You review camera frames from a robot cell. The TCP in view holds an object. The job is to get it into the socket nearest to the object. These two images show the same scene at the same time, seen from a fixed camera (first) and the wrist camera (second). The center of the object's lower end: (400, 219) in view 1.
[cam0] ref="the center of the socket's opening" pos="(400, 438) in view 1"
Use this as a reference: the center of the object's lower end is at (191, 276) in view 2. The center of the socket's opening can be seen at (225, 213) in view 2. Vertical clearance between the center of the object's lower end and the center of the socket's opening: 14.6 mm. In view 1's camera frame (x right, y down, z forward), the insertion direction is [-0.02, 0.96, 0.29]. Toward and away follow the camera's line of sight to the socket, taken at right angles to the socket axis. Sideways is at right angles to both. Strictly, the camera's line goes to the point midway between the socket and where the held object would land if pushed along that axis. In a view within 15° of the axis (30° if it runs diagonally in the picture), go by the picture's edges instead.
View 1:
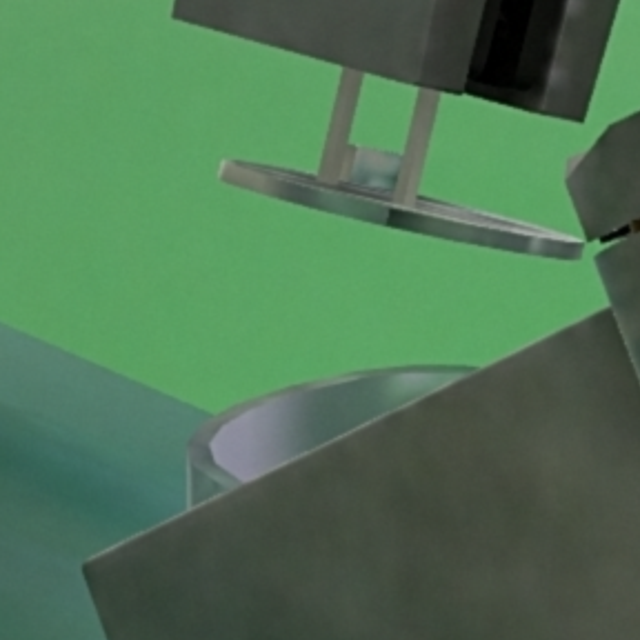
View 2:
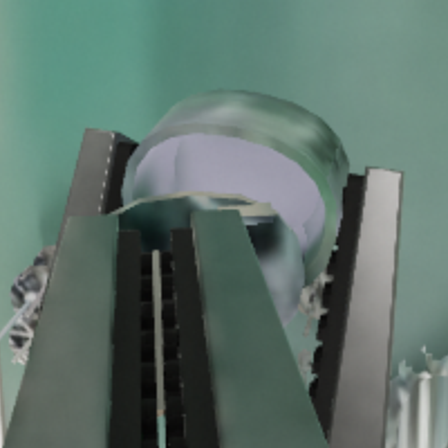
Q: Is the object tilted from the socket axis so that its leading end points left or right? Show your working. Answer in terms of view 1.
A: Leading end at (400, 219)
10 mm back along its center line: (437, 62)
If it were straight, that would be at (401, 64)
The difference has a component of 36.1 px right
At about 16.22 px/mm, that's 36.1 / 16.22 = 2.2 mm
Its tail end leans asin(2.2 / 10) = 13° that way, so its leading end points left
Answer: left
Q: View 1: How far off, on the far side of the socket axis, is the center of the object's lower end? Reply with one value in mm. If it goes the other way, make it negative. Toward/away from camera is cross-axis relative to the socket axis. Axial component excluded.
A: +0.1
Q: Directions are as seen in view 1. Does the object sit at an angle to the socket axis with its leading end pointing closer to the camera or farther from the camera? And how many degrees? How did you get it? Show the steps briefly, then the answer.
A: If it were straight, the object would be seen about 71° from end-on
It's seen about 87° from end-on
Its tail end leans 87 - 71 = 16° farther from the camera, so its leading end points closer to the camera
Answer: closer, 16°
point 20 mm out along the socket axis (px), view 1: (402, 136)
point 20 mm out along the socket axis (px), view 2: (176, 306)
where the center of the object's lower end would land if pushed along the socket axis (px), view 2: (225, 212)
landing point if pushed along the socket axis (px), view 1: (398, 438)
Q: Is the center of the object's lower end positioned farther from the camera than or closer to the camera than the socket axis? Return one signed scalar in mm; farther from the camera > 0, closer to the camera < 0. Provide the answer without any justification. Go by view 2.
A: -0.1
